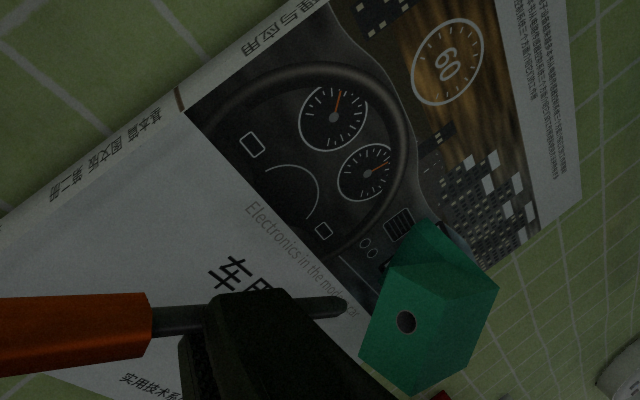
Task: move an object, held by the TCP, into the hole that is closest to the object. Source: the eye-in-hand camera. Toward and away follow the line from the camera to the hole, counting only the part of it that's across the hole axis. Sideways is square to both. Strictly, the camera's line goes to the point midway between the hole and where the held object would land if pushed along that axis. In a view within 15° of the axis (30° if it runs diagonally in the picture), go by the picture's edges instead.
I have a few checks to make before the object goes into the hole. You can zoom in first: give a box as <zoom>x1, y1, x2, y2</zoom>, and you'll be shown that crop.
<zoom>250, 170, 450, 370</zoom>
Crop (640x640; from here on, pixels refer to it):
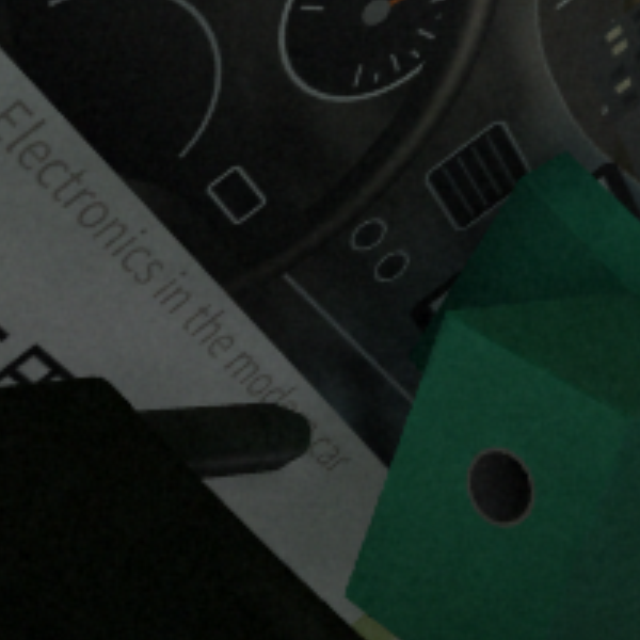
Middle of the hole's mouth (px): (500, 486)
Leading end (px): (295, 434)
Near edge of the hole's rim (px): (529, 480)
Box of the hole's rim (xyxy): [470, 451, 530, 522]
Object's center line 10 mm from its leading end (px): (218, 441)
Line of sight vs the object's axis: 42°
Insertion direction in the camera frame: [0.66, 0.05, 0.75]
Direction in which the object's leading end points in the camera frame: [0.70, 0.11, 0.71]
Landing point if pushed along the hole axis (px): (466, 400)
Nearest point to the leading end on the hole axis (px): (330, 536)
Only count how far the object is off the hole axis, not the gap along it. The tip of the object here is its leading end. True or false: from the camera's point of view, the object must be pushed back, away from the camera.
False
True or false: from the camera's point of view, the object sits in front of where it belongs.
False
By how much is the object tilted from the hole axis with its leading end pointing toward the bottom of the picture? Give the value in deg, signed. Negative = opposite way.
4
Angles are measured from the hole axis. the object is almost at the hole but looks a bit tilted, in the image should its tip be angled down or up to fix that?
its tip should be angled up.
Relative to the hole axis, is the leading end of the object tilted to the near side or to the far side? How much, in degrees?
2° to the near side
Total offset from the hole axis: 9 mm
